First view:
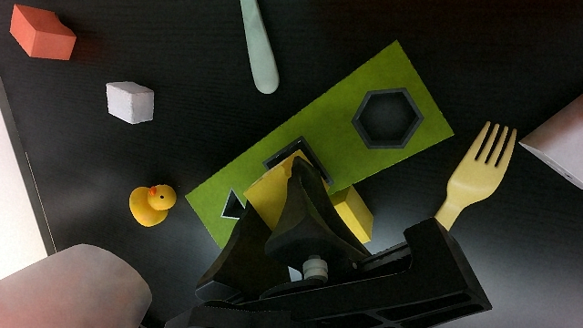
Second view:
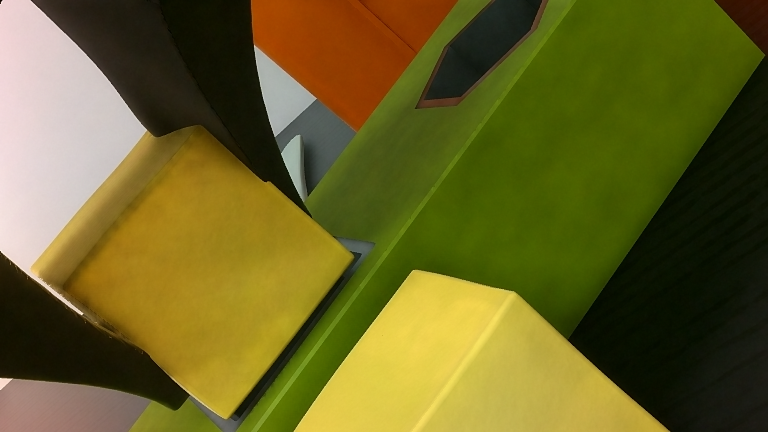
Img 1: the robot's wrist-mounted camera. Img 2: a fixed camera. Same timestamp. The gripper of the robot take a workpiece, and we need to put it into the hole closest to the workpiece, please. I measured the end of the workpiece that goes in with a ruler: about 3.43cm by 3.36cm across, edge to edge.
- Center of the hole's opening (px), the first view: [296, 172]
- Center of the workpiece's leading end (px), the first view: [296, 179]
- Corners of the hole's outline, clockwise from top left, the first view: [265, 163], [302, 139], [329, 182], [291, 202]
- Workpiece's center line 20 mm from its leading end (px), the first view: [287, 191]
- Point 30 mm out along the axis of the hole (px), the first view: [278, 188]
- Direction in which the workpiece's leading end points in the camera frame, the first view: [0.30, -0.32, 0.90]
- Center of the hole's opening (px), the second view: [272, 323]
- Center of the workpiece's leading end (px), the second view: [259, 323]
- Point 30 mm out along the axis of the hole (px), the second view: [141, 221]
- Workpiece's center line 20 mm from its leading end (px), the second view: [175, 252]
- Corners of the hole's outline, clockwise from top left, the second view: [302, 238], [362, 254], [236, 423], [192, 383]
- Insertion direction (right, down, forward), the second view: [0.72, 0.61, 0.32]
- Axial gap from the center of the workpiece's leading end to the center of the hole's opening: 3.1 mm
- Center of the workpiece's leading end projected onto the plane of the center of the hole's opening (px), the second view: [273, 333]
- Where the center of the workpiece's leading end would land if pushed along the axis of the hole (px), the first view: [297, 178]
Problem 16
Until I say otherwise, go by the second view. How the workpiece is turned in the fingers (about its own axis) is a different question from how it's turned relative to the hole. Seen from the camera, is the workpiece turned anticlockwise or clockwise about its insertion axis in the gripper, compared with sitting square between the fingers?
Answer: Clockwise
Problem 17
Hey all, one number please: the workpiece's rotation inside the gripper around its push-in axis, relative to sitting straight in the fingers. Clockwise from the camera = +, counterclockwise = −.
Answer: 2°
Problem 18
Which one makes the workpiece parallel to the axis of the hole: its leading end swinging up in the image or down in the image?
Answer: Up
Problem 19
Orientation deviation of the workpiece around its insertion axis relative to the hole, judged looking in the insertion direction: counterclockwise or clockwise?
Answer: counterclockwise
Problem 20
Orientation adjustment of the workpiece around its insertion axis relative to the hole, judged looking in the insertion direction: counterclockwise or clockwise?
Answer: clockwise
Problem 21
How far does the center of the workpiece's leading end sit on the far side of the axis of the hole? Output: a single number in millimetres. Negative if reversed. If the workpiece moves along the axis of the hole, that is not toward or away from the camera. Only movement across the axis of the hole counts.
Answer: -4.2
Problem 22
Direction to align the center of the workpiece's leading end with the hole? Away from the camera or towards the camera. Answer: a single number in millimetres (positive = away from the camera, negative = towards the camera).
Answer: 4.2
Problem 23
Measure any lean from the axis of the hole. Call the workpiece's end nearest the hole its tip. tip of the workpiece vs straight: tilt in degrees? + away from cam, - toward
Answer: +4°
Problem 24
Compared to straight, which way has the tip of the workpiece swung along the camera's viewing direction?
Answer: Away from the camera
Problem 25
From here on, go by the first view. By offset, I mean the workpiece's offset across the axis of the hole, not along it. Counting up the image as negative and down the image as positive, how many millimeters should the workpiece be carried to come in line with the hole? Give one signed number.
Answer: -4.3 mm
